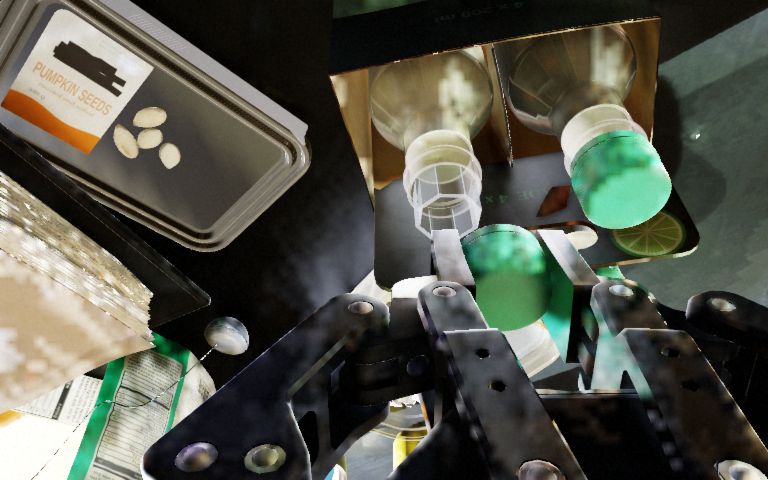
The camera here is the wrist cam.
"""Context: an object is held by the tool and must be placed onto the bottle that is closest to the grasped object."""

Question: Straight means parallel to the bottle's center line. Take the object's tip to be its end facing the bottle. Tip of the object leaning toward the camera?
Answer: No

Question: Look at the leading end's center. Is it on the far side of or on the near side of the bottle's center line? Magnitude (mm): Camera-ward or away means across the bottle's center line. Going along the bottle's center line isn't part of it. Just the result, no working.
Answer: 3.7 mm to the far side

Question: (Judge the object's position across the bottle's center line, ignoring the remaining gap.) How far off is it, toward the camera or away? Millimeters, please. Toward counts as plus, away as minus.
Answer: -3.7 mm

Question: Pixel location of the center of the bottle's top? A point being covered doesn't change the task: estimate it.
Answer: (448, 218)

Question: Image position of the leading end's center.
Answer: (496, 258)

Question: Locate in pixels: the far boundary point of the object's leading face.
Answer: (501, 290)

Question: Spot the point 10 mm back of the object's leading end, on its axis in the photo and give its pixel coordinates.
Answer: (502, 281)

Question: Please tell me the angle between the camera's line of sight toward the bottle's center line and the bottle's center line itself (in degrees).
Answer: 44

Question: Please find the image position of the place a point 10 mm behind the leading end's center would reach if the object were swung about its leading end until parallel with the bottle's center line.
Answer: (502, 285)

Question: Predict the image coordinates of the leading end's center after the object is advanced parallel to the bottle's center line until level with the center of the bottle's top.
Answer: (488, 219)

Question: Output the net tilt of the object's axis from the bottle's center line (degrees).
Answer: 8
